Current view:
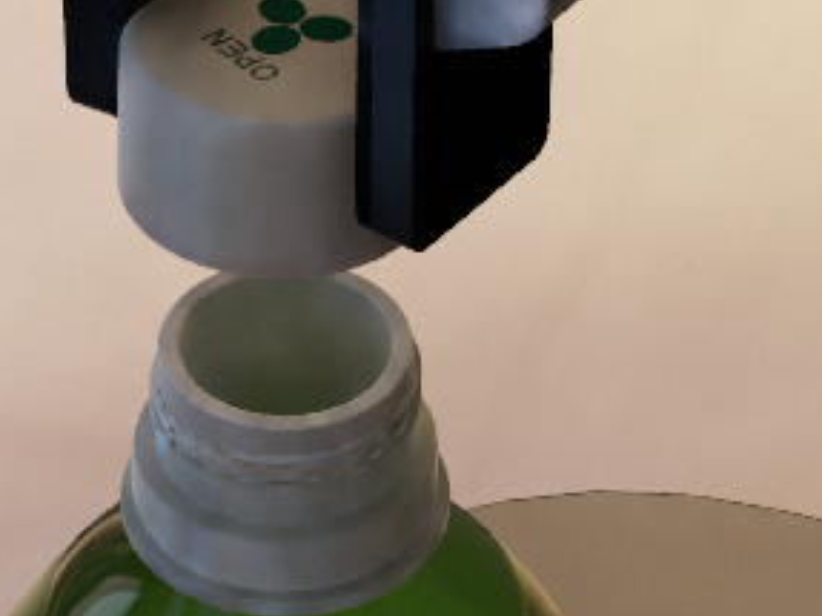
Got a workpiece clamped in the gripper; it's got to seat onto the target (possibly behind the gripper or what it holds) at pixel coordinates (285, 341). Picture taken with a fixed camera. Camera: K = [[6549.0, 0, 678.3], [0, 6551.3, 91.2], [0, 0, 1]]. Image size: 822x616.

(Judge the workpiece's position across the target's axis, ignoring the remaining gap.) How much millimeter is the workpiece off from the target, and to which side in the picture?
0.7 mm to the left
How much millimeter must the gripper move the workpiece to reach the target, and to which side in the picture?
0.7 mm to the right
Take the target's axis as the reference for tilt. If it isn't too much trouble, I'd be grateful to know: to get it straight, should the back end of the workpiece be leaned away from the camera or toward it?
Toward
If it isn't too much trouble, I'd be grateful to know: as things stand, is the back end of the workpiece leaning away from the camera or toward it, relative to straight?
Away
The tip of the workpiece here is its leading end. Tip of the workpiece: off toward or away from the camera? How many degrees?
Toward, 5°
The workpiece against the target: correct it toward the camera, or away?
away
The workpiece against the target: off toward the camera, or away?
toward the camera
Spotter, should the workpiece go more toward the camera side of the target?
No
